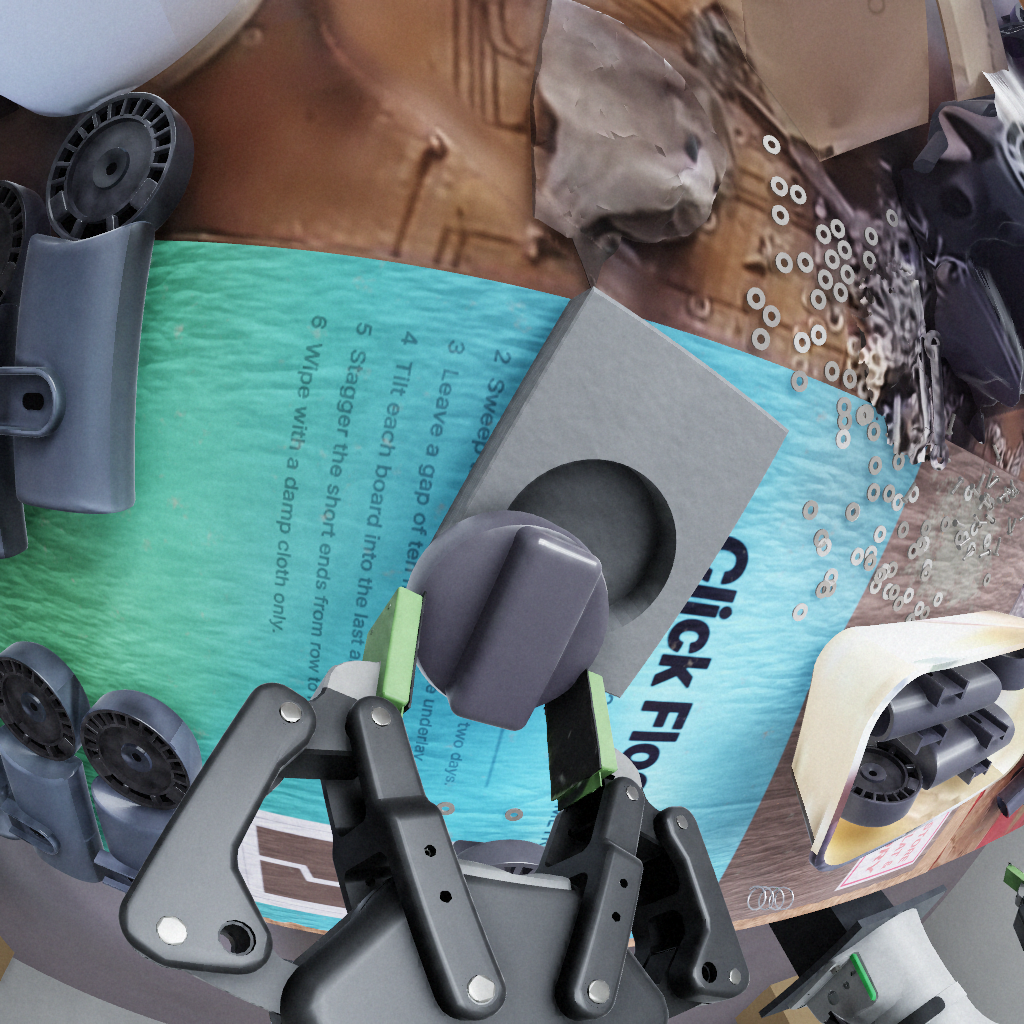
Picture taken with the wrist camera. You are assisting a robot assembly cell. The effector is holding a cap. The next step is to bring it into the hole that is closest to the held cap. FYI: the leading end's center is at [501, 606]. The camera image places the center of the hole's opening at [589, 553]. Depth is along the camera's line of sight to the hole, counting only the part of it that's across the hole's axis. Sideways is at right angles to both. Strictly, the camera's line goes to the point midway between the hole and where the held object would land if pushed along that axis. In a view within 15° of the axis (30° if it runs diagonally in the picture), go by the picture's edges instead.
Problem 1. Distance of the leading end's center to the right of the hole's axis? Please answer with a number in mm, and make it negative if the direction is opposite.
-32.9

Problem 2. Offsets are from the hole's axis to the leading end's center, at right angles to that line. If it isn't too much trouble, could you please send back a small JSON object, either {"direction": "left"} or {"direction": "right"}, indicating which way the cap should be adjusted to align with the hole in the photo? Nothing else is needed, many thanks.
{"direction": "right"}
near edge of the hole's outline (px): [551, 469]
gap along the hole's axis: 7.4 mm
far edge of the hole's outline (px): [621, 627]

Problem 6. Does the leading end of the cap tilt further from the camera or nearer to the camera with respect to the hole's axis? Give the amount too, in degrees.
further, 1.1°
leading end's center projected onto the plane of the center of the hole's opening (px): [499, 597]
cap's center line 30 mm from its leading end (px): [529, 643]
